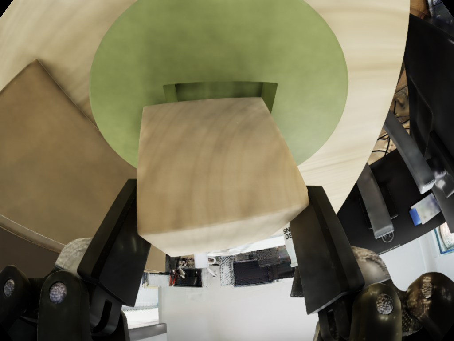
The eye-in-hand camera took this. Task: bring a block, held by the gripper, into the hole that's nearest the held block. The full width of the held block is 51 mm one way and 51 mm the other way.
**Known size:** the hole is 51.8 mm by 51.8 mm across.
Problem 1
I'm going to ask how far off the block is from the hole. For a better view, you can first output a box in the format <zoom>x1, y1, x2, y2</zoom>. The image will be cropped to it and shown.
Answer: <zoom>70, 20, 330, 280</zoom>
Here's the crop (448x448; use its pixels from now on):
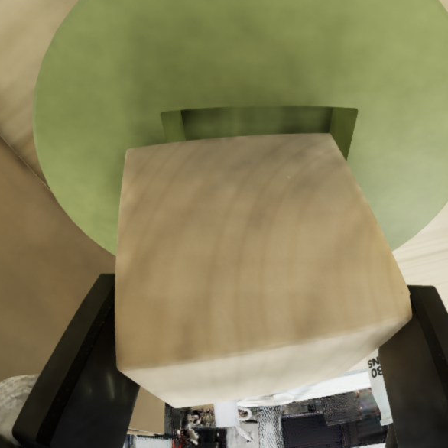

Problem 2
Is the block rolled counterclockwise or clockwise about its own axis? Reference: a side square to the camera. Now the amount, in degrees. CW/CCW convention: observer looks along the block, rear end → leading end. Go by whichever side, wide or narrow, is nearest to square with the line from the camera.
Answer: clockwise, 8°

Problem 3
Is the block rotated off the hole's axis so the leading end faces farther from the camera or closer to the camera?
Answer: closer

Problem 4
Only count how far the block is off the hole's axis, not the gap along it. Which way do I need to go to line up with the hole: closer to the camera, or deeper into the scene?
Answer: Closer to the camera.

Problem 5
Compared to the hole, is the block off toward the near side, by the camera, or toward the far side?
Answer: Toward the far side, 2.9 mm.

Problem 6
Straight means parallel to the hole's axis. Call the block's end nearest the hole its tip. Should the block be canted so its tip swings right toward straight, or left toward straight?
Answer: Right

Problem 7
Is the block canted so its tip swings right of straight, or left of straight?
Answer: Left

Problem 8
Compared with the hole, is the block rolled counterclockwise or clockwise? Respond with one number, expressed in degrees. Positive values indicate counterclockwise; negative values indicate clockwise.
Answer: -4

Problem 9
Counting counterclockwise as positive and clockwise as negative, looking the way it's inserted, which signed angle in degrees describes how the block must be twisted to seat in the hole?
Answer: 4°
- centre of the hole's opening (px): [259, 179]
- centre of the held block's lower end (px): [230, 205]
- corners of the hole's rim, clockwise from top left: [159, 112], [358, 108], [329, 230], [189, 235]
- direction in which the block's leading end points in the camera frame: [-0.22, -0.84, 0.50]
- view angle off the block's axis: 49°
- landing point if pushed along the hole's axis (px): [230, 187]
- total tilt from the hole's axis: 9°
